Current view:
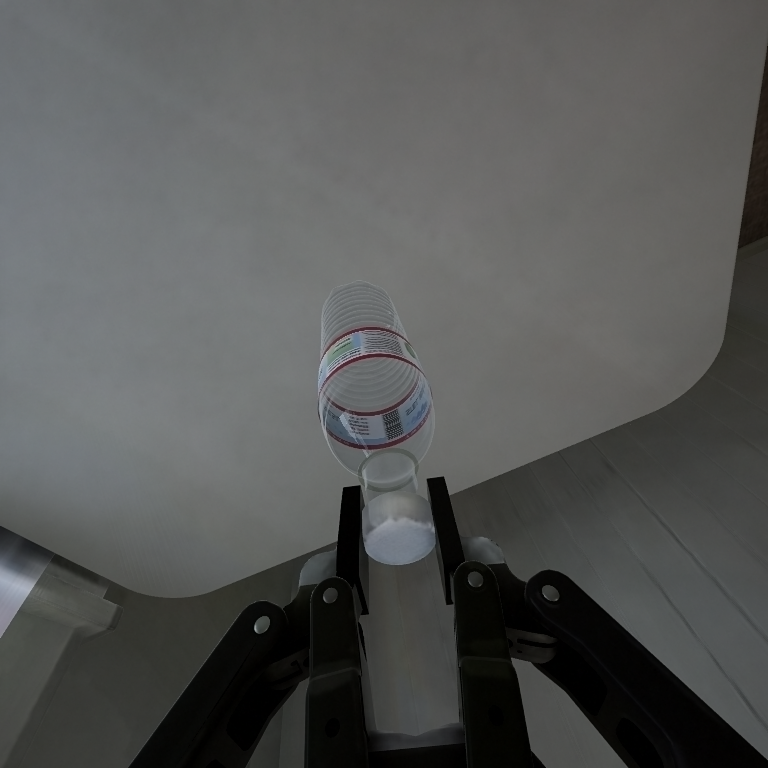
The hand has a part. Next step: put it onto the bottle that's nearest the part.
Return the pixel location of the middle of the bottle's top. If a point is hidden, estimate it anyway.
[392, 489]

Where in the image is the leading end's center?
[397, 516]

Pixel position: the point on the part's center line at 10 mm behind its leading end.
[399, 539]

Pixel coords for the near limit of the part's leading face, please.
[392, 490]

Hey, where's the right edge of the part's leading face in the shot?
[433, 511]

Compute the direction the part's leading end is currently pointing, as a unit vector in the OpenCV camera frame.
[-0.05, -0.49, 0.87]

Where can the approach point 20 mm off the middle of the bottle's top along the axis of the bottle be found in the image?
[400, 531]

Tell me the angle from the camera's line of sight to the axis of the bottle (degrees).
51.2

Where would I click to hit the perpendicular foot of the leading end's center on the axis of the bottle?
[398, 519]

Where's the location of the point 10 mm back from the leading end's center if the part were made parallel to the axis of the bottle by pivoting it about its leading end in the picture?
[401, 540]

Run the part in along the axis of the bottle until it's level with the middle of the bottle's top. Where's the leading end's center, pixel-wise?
[391, 486]

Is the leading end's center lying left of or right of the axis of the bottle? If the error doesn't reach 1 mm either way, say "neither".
neither

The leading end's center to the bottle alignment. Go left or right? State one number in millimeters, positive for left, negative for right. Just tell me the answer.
-0.1

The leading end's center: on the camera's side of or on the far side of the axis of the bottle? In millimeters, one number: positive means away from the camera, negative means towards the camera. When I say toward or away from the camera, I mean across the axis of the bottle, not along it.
-2.0

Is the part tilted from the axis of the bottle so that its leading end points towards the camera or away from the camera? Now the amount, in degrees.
5.2° away

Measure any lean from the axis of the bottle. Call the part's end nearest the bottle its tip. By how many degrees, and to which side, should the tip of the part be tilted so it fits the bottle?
4.2° to the left

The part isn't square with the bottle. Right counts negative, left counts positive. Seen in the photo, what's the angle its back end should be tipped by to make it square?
-4.2°

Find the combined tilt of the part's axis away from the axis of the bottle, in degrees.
6.7
